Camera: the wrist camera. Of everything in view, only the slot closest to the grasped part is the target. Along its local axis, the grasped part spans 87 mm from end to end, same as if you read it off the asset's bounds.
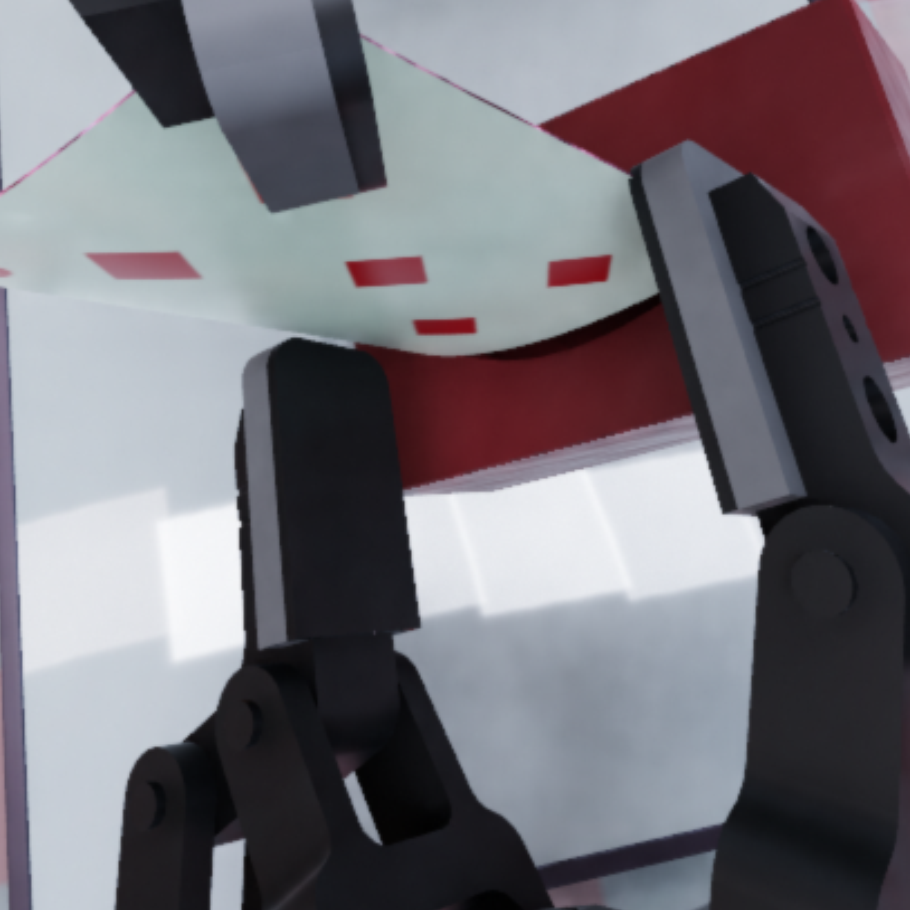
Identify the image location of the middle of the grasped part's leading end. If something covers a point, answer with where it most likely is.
(584, 313)
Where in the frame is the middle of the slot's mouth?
(589, 312)
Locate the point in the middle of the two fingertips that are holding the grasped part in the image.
(487, 295)
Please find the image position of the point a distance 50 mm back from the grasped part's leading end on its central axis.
(345, 249)
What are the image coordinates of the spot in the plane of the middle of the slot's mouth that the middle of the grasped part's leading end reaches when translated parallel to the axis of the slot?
(606, 318)
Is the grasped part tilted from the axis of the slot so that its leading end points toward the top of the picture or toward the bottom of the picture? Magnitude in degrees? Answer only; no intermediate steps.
down, 1°
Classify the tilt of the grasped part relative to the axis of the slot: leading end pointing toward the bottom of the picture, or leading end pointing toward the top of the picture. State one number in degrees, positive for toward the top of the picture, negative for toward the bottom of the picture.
-1
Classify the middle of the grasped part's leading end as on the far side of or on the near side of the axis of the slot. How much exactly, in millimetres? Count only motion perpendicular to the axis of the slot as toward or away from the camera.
near side, 3.1 mm
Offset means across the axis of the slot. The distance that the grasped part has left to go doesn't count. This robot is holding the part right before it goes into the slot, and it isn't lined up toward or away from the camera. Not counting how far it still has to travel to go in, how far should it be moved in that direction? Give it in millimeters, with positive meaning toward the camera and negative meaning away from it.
-3.1 mm
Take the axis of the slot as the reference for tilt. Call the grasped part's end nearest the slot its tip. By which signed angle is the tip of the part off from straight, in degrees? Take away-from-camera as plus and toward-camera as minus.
-3°
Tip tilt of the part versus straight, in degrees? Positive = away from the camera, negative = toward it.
-3°
